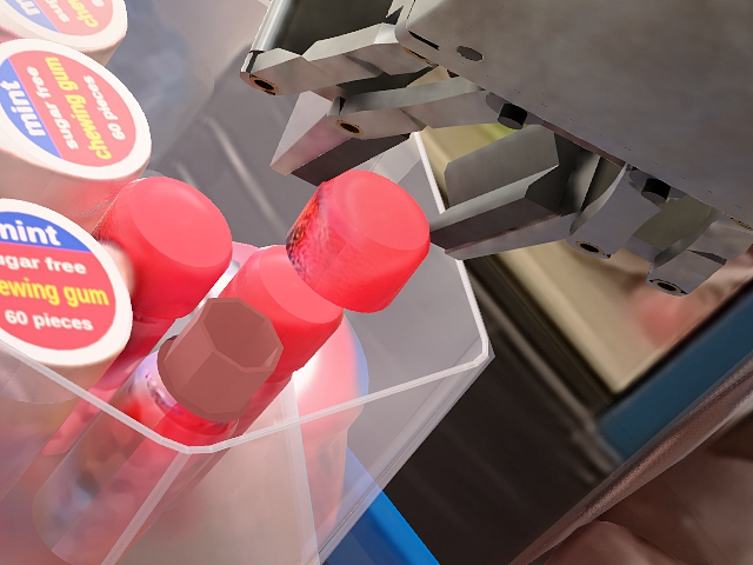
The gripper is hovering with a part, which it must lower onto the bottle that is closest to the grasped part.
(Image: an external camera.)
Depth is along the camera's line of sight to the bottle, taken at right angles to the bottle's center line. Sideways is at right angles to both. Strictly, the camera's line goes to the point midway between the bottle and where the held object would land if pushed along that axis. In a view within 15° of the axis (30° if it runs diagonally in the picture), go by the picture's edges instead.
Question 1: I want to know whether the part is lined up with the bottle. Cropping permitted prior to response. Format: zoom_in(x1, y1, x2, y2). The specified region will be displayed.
zoom_in(190, 160, 460, 430)
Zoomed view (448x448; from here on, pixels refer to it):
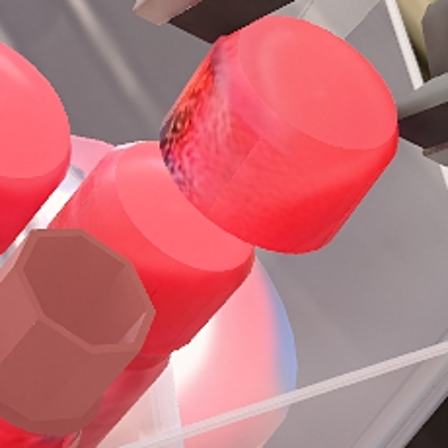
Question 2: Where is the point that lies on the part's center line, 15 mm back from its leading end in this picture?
(302, 103)
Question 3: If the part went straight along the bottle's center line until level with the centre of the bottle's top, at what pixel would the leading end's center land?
(133, 311)
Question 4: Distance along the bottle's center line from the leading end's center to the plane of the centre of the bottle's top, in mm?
32.1 mm
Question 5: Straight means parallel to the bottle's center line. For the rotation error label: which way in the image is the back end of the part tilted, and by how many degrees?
Left, 4°
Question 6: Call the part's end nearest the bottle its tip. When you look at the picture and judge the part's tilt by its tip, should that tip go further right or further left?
The tip should go further left.
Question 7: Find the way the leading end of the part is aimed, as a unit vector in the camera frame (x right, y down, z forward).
[-0.49, 0.66, 0.57]
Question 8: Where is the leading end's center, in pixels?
(249, 177)
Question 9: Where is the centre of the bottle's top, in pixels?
(85, 289)
